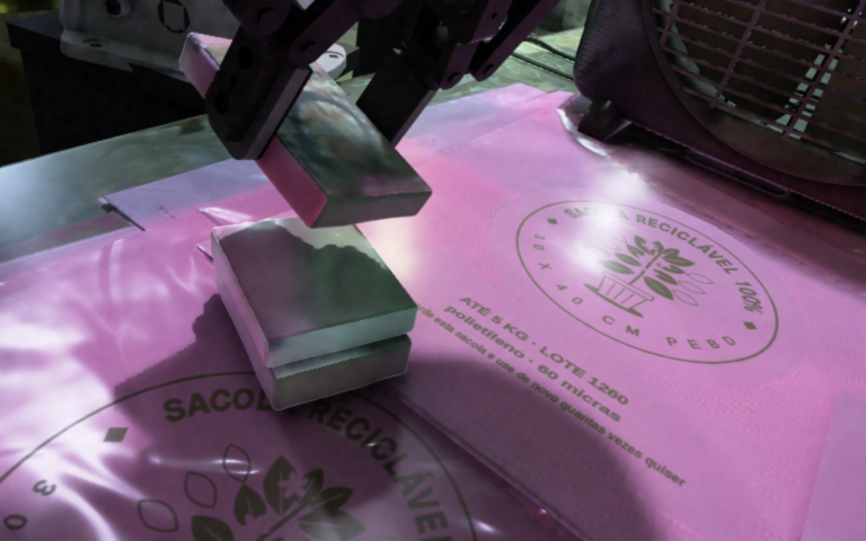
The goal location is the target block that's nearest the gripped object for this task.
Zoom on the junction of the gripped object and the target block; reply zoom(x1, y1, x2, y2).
zoom(80, 60, 460, 440)
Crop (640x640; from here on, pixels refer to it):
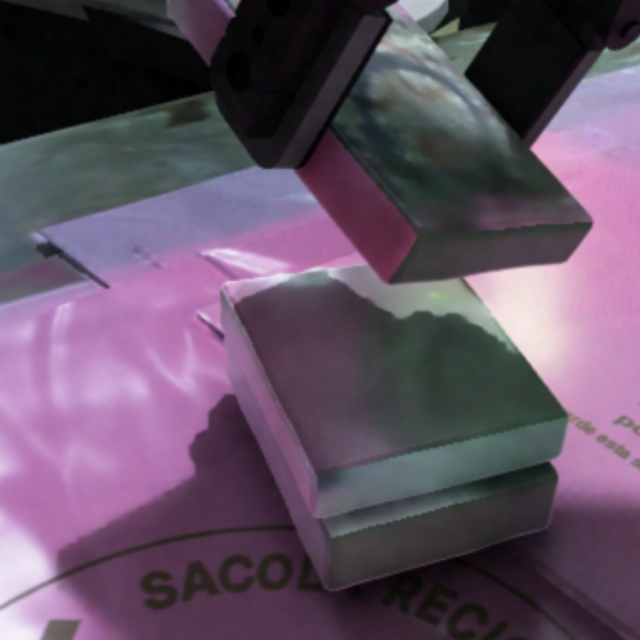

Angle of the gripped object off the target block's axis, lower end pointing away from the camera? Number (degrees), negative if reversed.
3

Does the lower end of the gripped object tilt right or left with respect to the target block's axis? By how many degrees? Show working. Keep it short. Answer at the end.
Lower end at (372, 144)
10 mm back along its center line: (394, 107)
If it were straight, that would be at (375, 100)
The difference has a component of 18.6 px right
At about 4.96 px/mm, that's 18.6 / 4.96 = 3.8 mm
Its top leans asin(3.8 / 10) = 22° that way, so its lower end points left
=> 22 deg left

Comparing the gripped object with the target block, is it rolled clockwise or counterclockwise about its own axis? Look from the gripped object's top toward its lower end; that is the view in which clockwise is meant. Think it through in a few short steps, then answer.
Across its lower end, its midline runs from (271, 24) to (485, 278)
Matched to the target block, that would run from (317, 35) to (439, 277)
So it's rolled about 17° counterclockwise
=> counterclockwise

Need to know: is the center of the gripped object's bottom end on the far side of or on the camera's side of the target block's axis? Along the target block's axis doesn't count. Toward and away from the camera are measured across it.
far side

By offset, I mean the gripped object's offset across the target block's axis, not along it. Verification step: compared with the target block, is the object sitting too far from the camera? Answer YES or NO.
YES
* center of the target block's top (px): (390, 345)
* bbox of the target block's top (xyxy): [216, 249, 576, 476]
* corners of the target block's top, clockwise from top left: (216, 279), (445, 249), (576, 414), (315, 476)
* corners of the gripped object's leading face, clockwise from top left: (158, 9), (364, 37), (566, 267), (384, 293)
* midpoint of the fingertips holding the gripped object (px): (383, 129)
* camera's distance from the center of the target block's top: 24.7 cm
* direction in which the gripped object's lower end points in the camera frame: [-0.55, 0.67, 0.50]

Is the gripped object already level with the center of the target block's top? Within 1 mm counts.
no
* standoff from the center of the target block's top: 46.9 mm
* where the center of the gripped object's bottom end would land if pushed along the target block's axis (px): (360, 323)
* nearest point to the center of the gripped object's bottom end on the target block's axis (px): (407, 165)
